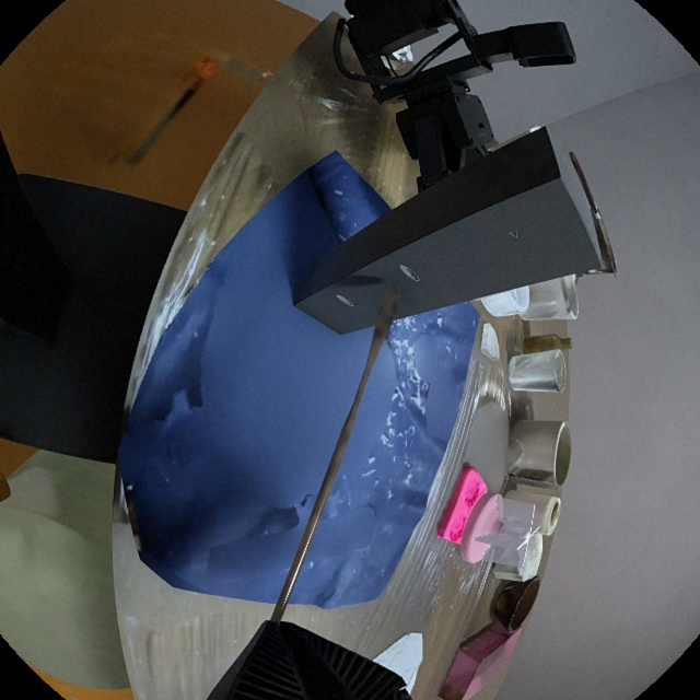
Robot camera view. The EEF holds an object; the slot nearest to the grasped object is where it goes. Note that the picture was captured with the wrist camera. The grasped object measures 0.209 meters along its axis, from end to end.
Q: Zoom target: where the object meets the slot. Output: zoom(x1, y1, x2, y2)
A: zoom(340, 260, 460, 380)
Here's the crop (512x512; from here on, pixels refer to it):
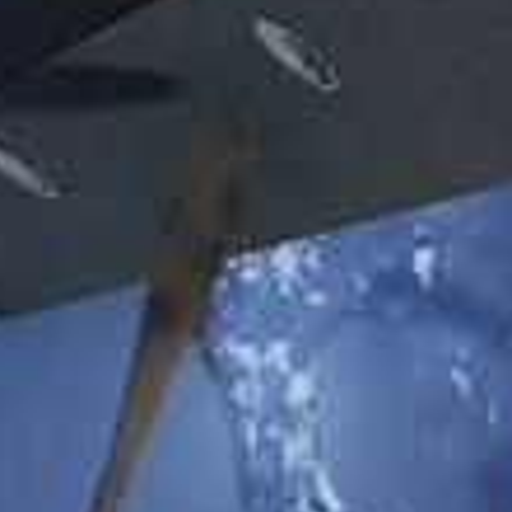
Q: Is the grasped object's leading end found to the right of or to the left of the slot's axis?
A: Left
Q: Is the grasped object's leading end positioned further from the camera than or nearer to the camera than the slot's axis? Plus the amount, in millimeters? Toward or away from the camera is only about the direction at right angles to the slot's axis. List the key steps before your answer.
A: Leading end at (237, 110), slot at (297, 56)
Gap along the axis ≈ 4.6 mm
Pushed straight in, it lands at (247, 77)
Its miss has a component of 35.5 px further from the camera
Scale that way ≈ 5.46 px/mm
Offset = 35.5 / 5.46 = 6.5 mm
Final answer: 6.5 mm further
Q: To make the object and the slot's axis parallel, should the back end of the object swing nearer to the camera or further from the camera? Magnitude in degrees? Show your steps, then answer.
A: Leading end at (237, 110)
30 mm back along its center line: (158, 351)
If it were straight, that would be at (158, 352)
The difference has a component of 1.2 px nearer to the camera
At about 4.04 px/mm, that's 1.2 / 4.04 = 0.3 mm
Its back end leans asin(0.3 / 30) = 1° that way, so its leading end points further from the camera
Final answer: 1 degree further
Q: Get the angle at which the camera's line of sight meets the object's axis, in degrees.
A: 55
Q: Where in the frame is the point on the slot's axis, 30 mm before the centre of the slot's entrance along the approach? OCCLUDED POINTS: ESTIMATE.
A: (224, 298)
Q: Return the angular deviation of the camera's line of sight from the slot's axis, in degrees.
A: 53
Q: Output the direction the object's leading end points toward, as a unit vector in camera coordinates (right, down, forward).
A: [0.32, -0.88, 0.36]
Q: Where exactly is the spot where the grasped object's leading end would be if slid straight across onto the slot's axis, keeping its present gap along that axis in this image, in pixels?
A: (287, 90)
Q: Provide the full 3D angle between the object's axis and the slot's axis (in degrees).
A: 1
